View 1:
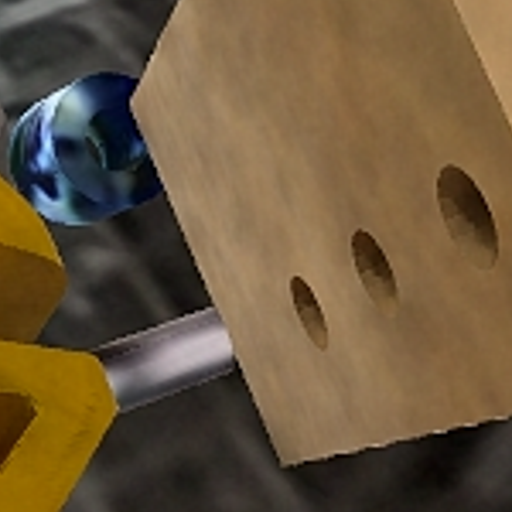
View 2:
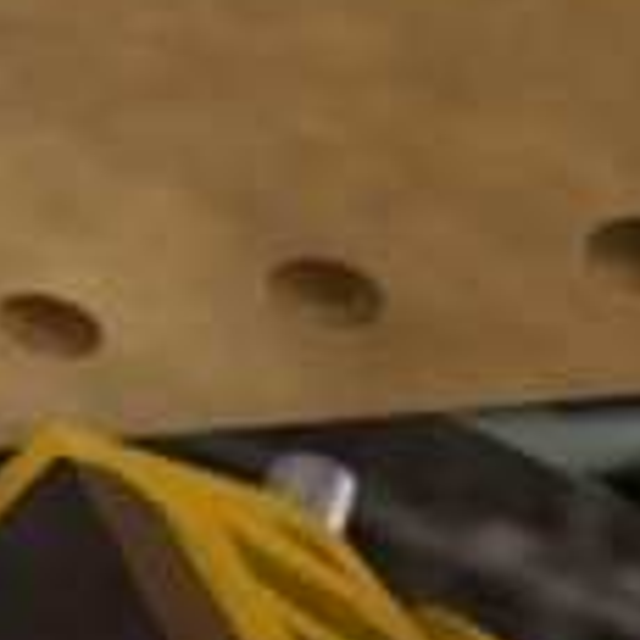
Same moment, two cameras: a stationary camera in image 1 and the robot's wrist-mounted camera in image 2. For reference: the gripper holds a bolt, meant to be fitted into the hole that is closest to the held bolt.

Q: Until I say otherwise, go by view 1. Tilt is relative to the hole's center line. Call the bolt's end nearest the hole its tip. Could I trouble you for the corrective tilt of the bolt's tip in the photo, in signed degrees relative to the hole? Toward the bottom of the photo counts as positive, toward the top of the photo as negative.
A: -4°

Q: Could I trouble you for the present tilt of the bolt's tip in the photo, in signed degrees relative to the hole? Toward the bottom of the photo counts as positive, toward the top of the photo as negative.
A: +4°

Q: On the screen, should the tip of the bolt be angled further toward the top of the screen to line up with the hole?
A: Yes

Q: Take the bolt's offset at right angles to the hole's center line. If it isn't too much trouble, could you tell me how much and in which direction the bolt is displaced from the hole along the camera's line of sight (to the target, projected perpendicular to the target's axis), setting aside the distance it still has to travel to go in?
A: 2.5 mm toward the camera

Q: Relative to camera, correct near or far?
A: Far
